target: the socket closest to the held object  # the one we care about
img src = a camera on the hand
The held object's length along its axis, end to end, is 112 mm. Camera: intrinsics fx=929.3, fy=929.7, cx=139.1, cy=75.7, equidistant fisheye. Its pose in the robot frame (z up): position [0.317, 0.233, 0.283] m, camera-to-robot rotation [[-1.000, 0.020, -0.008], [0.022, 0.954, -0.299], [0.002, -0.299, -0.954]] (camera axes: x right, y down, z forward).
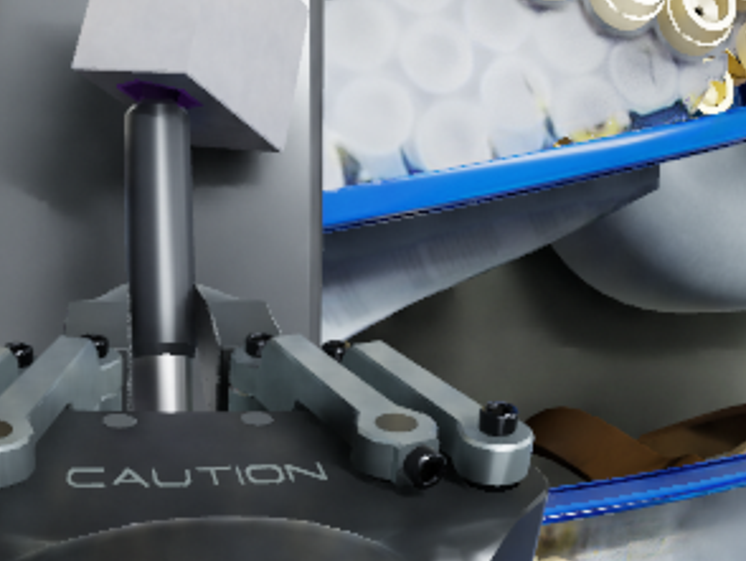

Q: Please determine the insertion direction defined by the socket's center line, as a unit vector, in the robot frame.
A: [-0.24, -0.97, 0.00]
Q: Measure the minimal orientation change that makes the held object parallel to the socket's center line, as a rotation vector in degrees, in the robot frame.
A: [-8, 2, -14]
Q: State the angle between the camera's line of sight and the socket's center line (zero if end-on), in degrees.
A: 74 deg
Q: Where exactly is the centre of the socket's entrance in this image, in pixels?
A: [158, 95]
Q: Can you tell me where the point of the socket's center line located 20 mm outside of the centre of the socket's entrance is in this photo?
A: [141, 168]
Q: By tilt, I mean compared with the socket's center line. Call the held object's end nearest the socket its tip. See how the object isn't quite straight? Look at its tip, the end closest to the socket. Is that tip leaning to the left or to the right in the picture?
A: Left
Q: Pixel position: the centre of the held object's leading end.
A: [156, 108]
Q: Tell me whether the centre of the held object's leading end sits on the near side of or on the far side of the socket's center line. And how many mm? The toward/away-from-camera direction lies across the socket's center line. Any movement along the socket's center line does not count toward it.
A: Unclear from this view: somewhere between 7.0 mm to the near side and 4.0 mm to the far side. I'd look again from closer, or from another side.
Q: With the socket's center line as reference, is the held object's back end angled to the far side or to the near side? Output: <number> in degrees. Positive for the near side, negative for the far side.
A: 9
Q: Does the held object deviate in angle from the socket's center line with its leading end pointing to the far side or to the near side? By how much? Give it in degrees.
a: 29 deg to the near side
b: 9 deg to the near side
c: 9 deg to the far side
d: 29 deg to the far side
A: c
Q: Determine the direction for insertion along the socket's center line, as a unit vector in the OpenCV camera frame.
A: [0.22, -0.93, 0.29]
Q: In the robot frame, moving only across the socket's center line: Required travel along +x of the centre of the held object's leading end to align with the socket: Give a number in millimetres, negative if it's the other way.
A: 0.1
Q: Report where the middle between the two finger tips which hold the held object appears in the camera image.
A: [160, 295]
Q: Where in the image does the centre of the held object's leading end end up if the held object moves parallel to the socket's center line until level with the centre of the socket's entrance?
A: [159, 98]
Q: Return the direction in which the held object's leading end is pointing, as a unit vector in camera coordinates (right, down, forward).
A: [-0.01, -0.90, 0.44]
